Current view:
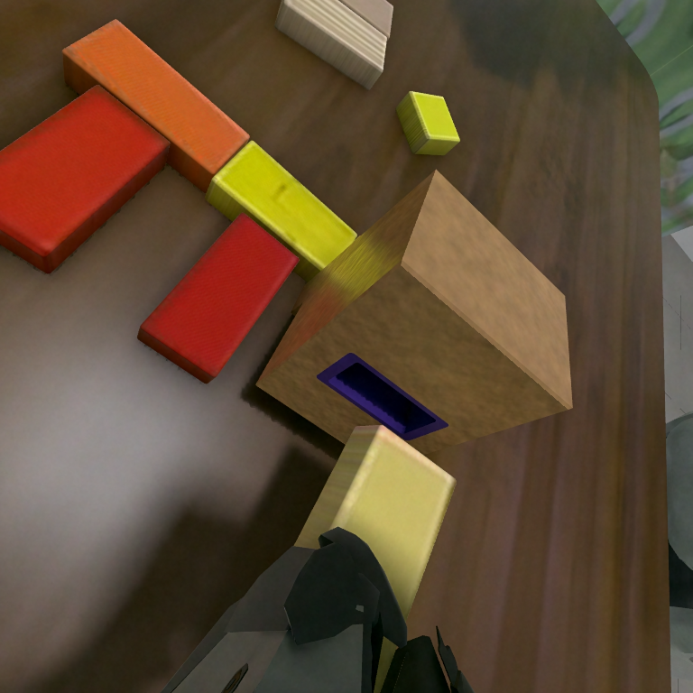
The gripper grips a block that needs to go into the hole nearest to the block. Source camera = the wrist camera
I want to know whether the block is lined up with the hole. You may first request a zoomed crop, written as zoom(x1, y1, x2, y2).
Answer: zoom(250, 210, 560, 520)
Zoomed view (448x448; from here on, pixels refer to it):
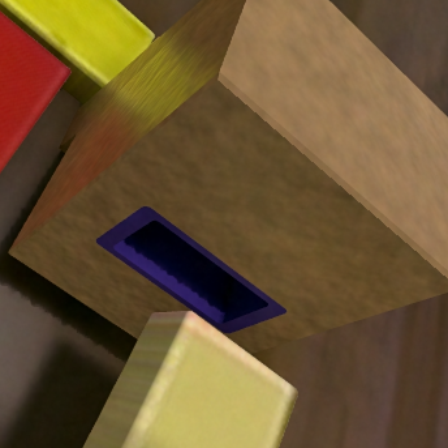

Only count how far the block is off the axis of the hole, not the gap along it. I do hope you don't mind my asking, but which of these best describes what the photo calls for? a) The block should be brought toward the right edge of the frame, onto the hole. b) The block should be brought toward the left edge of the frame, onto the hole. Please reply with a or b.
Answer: b

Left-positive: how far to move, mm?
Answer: 10 mm

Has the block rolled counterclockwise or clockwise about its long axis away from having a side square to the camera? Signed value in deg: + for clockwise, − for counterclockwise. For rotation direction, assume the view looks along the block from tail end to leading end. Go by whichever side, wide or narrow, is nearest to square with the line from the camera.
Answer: 33

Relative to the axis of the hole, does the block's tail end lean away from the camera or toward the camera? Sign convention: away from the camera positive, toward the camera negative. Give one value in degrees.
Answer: 13

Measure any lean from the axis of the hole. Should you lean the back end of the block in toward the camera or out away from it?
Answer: toward

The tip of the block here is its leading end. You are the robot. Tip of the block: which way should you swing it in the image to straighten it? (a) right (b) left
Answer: b

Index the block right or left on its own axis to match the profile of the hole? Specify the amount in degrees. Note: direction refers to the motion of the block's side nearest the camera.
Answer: Left, 1°

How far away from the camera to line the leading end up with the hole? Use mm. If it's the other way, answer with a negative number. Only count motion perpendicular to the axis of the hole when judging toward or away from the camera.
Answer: -6

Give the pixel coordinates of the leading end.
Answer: (225, 350)

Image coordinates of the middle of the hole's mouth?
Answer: (190, 276)

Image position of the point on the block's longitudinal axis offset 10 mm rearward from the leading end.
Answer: (204, 397)

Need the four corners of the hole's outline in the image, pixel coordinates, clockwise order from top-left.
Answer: (111, 247), (155, 218), (270, 305), (220, 324)

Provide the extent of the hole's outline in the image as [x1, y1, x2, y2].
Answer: [111, 218, 270, 324]

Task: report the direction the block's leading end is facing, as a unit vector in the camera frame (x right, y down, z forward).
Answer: [0.45, -0.78, 0.43]

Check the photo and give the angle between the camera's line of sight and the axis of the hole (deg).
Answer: 56°

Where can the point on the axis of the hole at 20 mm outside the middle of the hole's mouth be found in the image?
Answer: (162, 364)

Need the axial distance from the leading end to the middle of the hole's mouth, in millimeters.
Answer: 10 mm

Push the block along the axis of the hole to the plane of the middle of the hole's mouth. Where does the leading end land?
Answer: (235, 307)

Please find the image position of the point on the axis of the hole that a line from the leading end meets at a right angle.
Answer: (177, 317)

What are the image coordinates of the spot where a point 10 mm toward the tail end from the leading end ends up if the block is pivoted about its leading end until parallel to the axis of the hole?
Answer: (214, 397)
